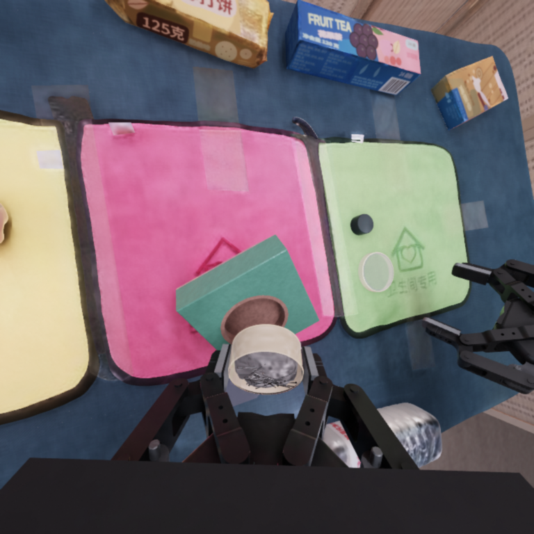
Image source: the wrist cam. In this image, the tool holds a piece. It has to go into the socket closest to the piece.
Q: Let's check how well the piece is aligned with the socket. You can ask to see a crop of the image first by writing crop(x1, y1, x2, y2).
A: crop(200, 250, 350, 400)
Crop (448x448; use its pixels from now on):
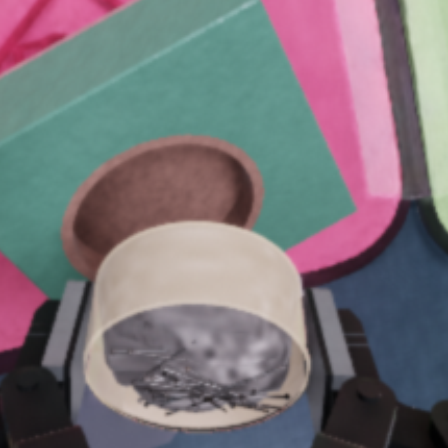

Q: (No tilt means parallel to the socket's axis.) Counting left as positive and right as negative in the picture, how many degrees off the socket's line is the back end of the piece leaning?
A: 18.0°

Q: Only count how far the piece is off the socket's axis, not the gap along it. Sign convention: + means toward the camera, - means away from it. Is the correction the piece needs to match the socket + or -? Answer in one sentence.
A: The correction is -.

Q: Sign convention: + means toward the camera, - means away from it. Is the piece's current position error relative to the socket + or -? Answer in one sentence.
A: The error is +.

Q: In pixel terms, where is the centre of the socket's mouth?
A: [166, 217]

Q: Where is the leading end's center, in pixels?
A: [198, 291]

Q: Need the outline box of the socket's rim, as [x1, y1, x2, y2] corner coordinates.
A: [72, 144, 253, 283]

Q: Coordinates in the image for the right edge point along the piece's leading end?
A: [300, 277]

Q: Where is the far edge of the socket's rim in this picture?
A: [187, 273]

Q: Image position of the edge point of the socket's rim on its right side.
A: [252, 183]

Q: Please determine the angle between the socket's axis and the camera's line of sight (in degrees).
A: 47.7°

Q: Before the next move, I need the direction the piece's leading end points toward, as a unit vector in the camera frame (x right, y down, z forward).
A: [0.02, -0.57, 0.82]

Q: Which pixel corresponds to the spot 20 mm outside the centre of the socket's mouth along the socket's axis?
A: [183, 264]

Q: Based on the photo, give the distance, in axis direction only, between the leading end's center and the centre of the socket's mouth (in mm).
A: 33.8 mm

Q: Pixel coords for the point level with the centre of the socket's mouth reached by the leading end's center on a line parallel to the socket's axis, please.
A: [166, 208]
